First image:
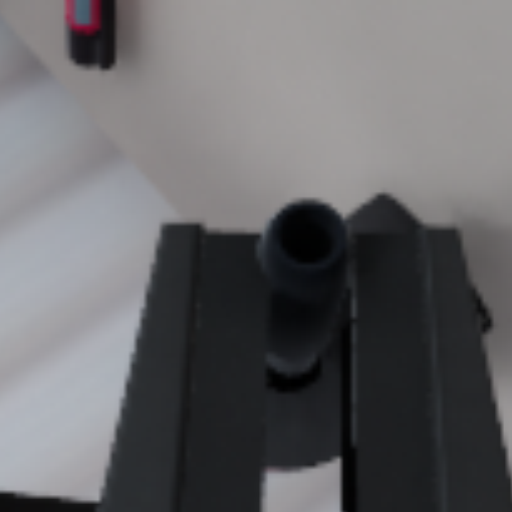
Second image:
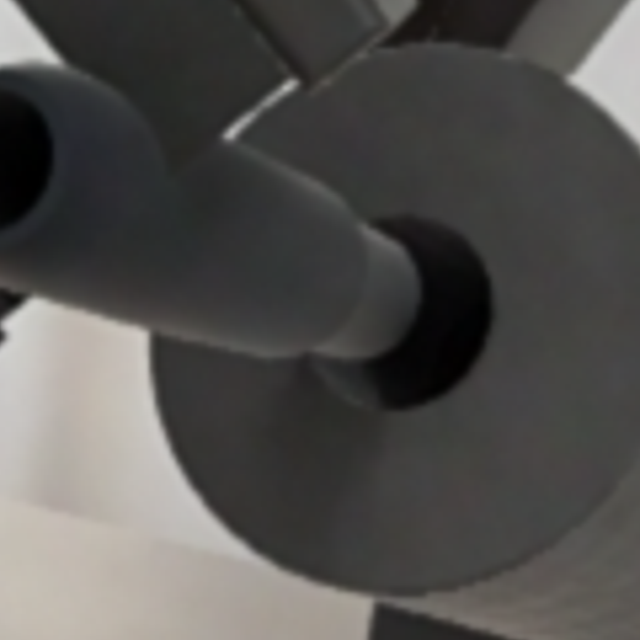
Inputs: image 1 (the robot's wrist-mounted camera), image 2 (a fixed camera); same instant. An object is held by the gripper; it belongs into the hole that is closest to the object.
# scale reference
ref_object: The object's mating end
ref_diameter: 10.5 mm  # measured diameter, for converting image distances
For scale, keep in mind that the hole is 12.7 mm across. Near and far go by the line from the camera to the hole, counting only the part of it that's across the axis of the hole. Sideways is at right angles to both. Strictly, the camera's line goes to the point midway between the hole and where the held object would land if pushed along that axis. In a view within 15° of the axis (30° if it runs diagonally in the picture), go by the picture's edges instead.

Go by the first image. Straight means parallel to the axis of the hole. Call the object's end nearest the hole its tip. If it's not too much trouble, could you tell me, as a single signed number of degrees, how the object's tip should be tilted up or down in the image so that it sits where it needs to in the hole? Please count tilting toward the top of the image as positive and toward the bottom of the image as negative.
+7°
